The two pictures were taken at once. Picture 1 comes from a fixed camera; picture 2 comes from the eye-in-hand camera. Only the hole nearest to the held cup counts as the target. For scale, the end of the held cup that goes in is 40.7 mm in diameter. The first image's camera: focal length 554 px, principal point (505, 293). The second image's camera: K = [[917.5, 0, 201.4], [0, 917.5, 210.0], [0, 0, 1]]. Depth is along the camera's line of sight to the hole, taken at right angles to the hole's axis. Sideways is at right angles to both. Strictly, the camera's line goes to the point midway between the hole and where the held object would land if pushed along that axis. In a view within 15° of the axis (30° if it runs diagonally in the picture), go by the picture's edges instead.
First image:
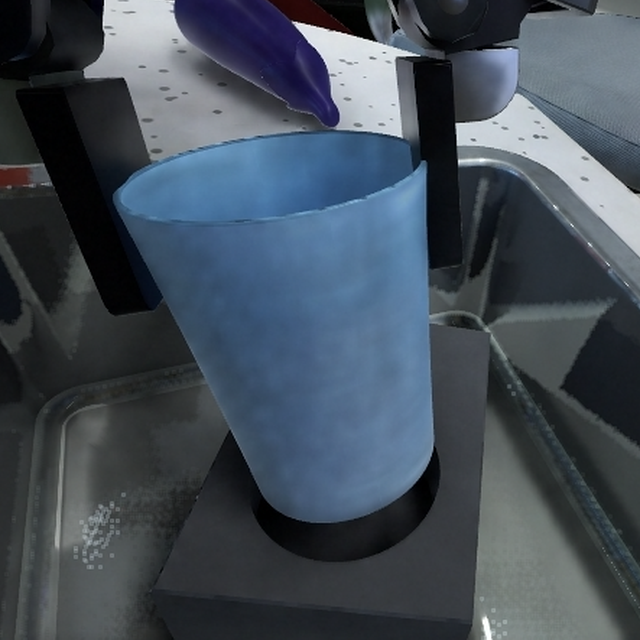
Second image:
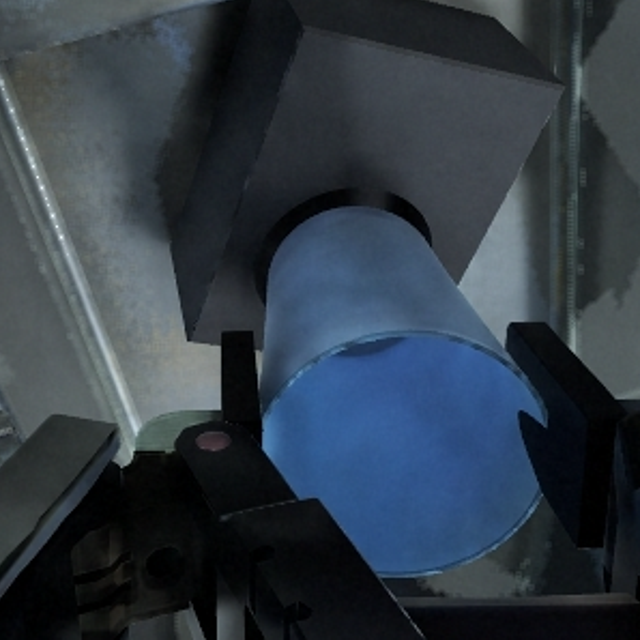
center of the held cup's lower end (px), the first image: (349, 452)
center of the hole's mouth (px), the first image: (348, 469)
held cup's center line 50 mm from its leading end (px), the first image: (302, 255)
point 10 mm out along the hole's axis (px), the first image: (349, 445)
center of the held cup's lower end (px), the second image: (351, 282)
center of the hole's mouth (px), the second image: (343, 263)
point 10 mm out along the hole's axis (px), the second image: (355, 290)
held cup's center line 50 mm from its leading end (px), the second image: (386, 405)
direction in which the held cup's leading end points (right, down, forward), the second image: [0.03, -0.37, 0.93]
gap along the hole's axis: 7.0 mm
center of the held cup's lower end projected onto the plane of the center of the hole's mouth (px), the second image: (343, 263)
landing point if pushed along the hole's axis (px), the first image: (348, 469)
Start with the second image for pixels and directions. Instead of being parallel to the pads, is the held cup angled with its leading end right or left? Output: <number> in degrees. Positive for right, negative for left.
1
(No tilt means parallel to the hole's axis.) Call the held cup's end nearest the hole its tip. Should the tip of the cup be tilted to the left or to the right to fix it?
The tip should be tilted to the left.
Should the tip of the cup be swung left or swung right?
It should be swung left.
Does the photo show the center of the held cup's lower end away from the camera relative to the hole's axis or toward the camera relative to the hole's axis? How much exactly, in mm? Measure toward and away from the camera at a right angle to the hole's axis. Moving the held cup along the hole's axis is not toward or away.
0.0 mm
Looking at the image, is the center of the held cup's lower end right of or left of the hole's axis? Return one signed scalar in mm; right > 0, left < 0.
0.0
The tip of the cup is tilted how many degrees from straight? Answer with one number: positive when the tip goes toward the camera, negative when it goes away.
-15°
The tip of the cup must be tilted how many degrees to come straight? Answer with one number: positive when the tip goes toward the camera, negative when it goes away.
+15°
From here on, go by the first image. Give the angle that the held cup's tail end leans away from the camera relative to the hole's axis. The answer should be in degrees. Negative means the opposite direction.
12
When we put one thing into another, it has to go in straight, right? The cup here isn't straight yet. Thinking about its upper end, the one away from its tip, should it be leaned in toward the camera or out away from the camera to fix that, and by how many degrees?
In toward the camera, 12 degrees.
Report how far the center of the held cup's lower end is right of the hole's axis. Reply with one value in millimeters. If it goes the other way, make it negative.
0.0
